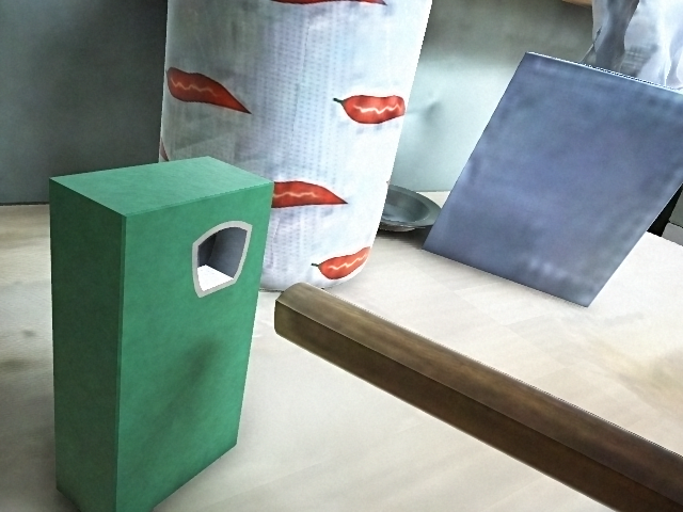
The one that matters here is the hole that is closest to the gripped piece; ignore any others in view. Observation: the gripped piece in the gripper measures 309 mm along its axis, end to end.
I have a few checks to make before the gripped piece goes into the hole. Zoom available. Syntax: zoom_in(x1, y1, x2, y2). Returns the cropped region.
zoom_in(50, 30, 450, 430)
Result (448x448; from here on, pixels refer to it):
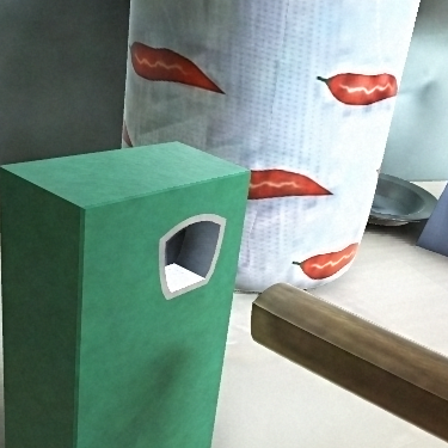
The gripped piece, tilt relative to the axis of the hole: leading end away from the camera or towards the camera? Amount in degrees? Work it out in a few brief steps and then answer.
If it were straight, the gripped piece would be seen about 62° from end-on
It's seen about 62° from end-on
Its tail end leans 62 - 62 = 0°
Answer: 0°
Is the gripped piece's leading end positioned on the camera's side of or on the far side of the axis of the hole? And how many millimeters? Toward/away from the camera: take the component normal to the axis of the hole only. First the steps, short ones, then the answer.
Leading end at (266, 308), hole at (192, 254)
Gap along the axis ≈ 20.0 mm
Pushed straight in, it lands at (203, 275)
Its miss has a component of 19.8 px away from the camera
Scale that way ≈ 2.47 px/mm
Offset = 19.8 / 2.47 = 8.0 mm
Answer: 8.0 mm to the far side
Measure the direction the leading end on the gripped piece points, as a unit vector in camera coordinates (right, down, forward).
[-0.83, -0.36, 0.42]
